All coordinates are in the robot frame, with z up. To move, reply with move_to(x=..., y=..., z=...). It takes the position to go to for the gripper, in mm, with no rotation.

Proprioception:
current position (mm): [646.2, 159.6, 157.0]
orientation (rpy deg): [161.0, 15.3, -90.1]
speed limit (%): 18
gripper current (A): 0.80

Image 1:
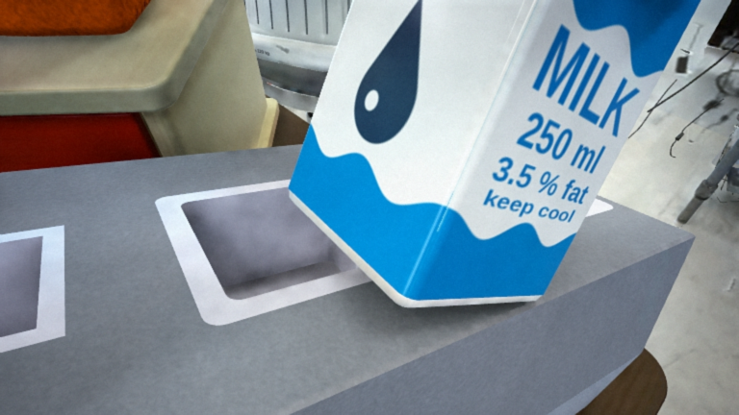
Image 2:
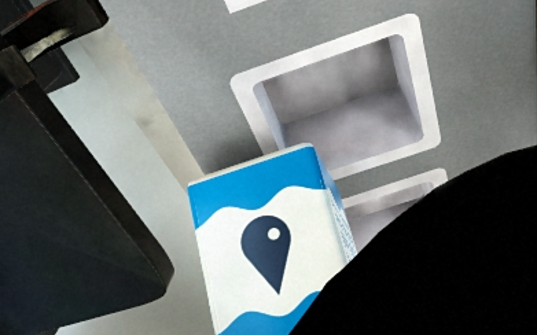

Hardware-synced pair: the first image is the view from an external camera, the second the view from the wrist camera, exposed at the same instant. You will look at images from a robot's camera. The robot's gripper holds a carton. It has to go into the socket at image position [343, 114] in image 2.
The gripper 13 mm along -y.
move_to(x=646.2, y=146.6, z=157.0)
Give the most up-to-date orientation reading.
[161.0, 15.3, -90.1]
